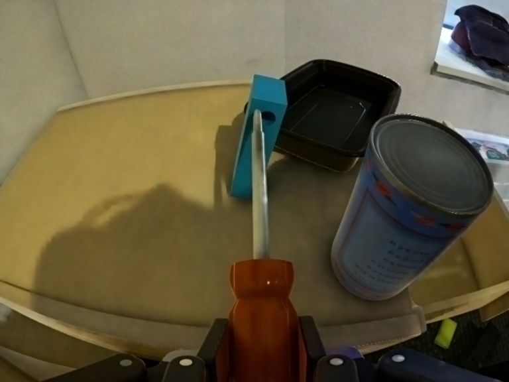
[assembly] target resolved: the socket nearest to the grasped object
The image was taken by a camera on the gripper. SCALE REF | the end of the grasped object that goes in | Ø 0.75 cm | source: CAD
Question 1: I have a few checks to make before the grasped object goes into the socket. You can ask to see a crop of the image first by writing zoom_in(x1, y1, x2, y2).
zoom_in(210, 50, 310, 150)
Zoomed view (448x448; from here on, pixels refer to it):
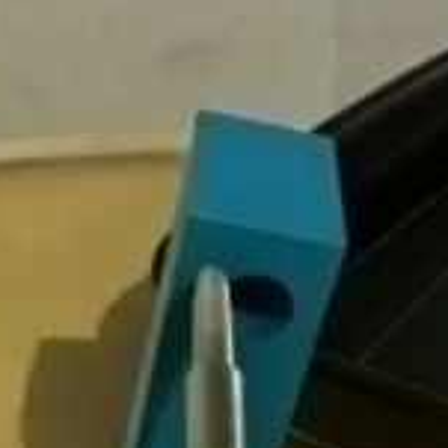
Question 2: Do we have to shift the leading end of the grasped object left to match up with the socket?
No
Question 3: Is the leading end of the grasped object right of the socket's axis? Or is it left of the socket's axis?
Left
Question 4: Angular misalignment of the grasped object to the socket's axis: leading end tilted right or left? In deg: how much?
Left, 3 deg
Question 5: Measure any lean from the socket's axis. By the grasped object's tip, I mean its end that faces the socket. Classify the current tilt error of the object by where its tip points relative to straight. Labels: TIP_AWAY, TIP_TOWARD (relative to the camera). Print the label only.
TIP_TOWARD
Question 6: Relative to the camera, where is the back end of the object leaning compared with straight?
Away from the camera
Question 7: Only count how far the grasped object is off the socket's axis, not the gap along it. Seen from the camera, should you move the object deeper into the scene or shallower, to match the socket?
Deeper
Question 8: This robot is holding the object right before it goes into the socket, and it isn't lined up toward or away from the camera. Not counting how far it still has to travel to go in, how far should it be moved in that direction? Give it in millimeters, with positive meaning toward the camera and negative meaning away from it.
-9.3 mm
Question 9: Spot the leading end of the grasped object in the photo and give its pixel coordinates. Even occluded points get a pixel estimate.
x=210, y=267
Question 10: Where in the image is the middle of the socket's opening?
x=255, y=308
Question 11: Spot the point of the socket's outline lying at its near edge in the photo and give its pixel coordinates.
x=256, y=275
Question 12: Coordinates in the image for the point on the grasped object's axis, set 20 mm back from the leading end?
x=213, y=367
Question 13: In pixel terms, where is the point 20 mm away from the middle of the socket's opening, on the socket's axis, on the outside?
x=254, y=385
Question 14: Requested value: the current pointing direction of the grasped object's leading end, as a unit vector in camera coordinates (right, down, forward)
[-0.02, -0.87, 0.49]
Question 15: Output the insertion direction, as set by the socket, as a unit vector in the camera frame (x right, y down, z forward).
[0.04, -0.75, 0.66]
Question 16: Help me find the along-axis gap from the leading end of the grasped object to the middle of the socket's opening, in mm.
3.8 mm
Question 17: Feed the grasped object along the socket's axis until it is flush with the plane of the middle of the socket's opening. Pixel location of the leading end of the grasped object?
x=210, y=254
